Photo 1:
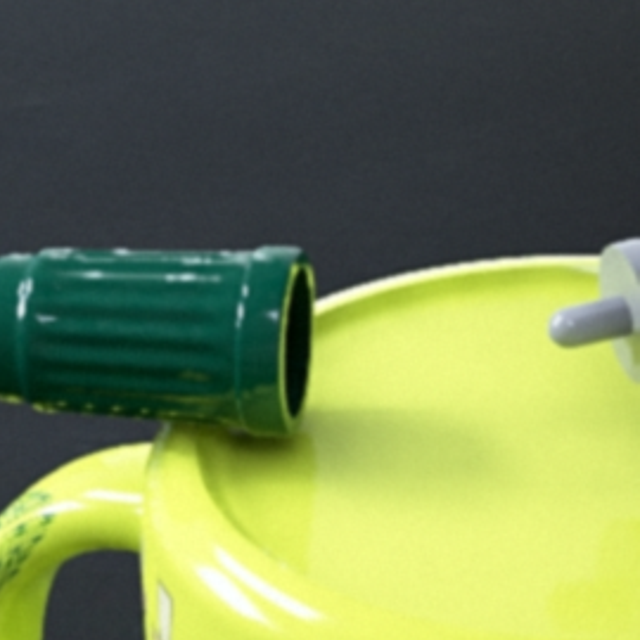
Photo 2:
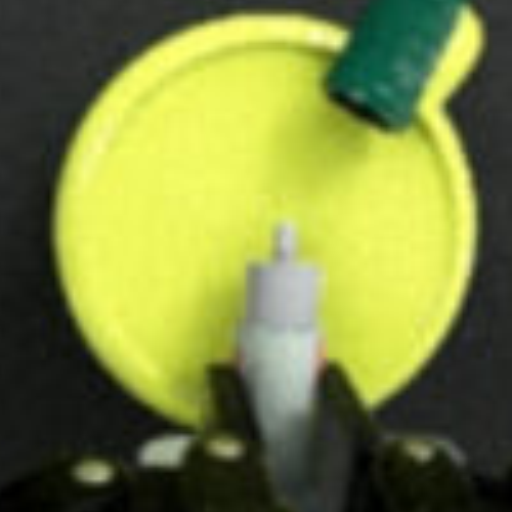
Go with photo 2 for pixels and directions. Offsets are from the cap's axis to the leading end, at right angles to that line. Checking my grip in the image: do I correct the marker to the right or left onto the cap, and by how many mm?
Right, 2 mm

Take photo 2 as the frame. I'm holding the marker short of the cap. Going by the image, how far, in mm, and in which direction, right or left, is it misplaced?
2 mm, left

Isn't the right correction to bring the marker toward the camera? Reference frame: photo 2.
No

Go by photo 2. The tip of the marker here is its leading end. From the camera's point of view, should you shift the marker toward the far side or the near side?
The far side

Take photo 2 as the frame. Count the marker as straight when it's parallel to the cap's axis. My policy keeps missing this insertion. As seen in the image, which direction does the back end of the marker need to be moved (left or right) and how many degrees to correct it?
Left, 27 degrees
